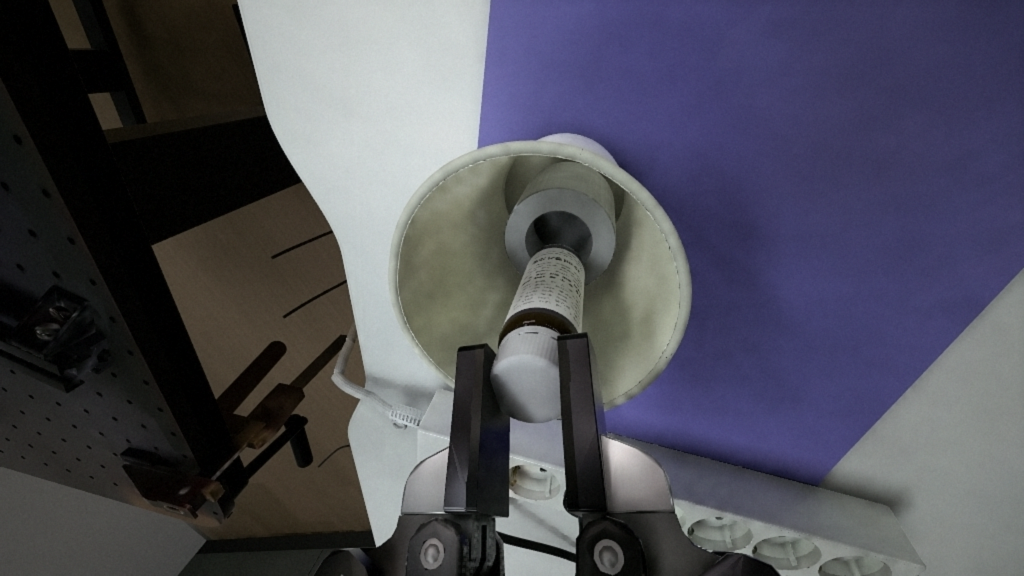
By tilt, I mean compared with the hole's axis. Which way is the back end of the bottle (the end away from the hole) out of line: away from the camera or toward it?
Toward it

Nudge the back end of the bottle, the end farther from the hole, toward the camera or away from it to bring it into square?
Away from it

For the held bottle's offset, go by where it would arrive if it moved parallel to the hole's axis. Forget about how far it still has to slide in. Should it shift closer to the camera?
Yes
